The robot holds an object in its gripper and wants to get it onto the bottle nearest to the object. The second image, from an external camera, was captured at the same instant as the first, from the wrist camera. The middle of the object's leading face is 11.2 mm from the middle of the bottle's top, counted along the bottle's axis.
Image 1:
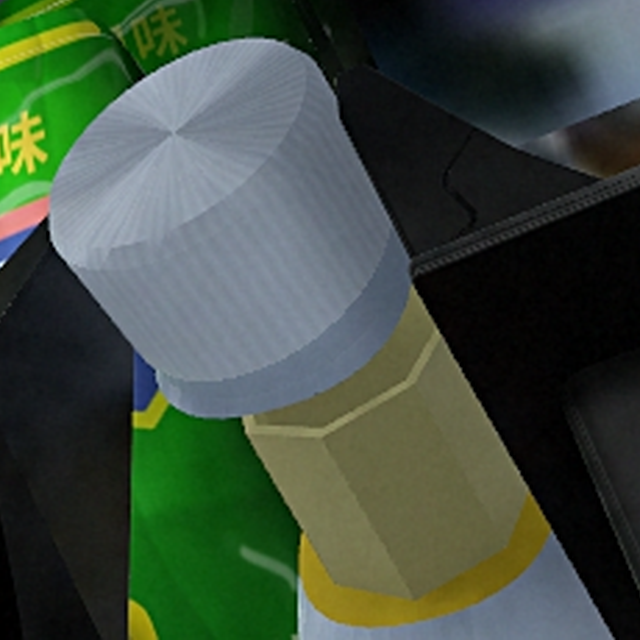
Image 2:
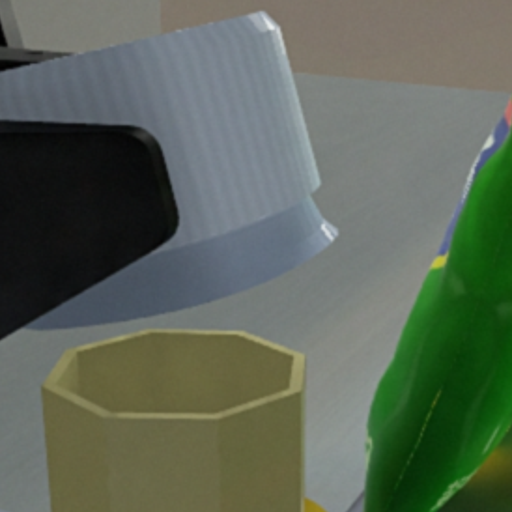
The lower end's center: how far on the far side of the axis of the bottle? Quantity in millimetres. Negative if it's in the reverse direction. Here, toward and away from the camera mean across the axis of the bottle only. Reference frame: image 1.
0.4
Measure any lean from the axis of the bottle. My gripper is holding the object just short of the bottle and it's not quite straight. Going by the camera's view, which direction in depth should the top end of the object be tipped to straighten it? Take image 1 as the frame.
Away from the camera
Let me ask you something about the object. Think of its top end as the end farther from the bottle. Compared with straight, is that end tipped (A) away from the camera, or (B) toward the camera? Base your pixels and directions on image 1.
B
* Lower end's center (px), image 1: (278, 285)
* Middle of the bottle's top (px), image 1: (339, 349)
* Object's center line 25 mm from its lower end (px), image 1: (179, 141)
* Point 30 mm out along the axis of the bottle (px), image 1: (224, 149)
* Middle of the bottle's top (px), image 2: (180, 369)
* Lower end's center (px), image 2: (182, 272)
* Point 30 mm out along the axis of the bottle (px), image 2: (171, 114)
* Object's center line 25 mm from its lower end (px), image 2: (115, 58)
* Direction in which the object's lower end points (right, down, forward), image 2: [0.21, 0.92, 0.33]
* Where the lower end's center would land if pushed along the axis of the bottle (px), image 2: (185, 361)
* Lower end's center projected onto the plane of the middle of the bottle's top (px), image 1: (320, 359)
